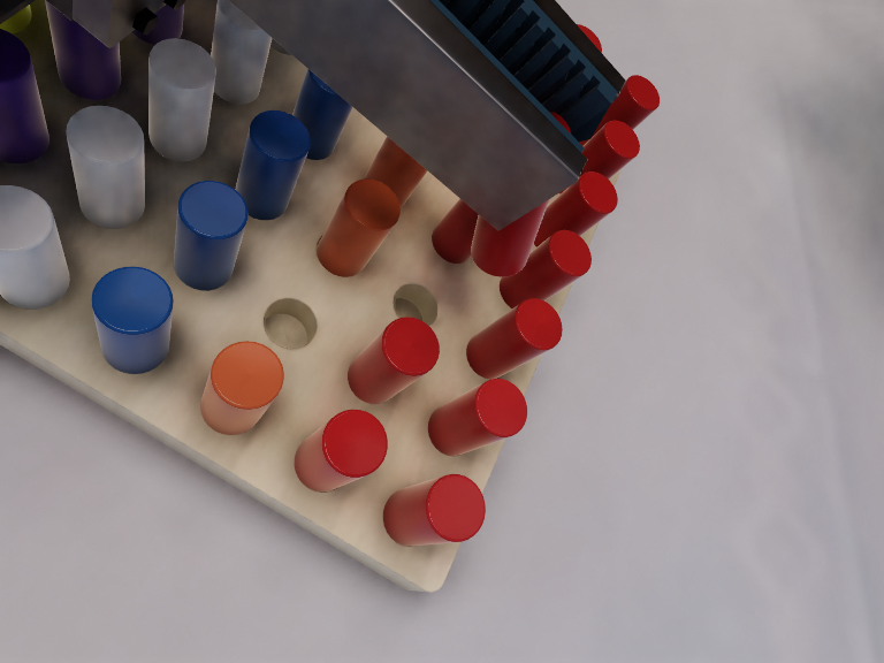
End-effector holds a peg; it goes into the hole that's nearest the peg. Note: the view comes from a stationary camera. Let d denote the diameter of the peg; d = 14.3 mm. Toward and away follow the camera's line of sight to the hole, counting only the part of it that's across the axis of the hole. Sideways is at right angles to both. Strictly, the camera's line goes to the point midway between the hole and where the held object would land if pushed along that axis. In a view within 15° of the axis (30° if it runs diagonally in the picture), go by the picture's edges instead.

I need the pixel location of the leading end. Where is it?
x=498, y=254
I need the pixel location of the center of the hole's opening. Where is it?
x=416, y=305
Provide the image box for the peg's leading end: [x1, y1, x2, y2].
[470, 231, 527, 278]
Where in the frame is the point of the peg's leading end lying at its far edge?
x=515, y=237
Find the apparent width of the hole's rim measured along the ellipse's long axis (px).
48 px
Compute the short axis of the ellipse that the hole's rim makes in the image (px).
41 px
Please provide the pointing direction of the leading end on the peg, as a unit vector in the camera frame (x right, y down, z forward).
[-0.10, 0.50, 0.86]
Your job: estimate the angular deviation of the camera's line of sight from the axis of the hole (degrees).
31 deg
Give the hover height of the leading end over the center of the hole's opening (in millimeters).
34.4 mm
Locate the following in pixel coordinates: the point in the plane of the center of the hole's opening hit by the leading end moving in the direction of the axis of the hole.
x=442, y=304
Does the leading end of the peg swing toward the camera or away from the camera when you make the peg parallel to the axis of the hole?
toward
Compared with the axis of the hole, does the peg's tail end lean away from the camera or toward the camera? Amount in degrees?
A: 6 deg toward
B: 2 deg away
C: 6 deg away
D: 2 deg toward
A
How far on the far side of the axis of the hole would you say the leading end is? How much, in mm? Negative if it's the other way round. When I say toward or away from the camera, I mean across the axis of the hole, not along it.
7.0
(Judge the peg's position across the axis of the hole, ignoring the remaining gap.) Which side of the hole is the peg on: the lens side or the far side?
the far side
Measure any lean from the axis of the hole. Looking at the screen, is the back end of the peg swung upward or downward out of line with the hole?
upward
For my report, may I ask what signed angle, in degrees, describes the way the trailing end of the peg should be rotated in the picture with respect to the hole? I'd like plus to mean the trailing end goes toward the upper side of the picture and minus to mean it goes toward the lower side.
-20°
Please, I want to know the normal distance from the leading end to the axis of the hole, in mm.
8.7 mm
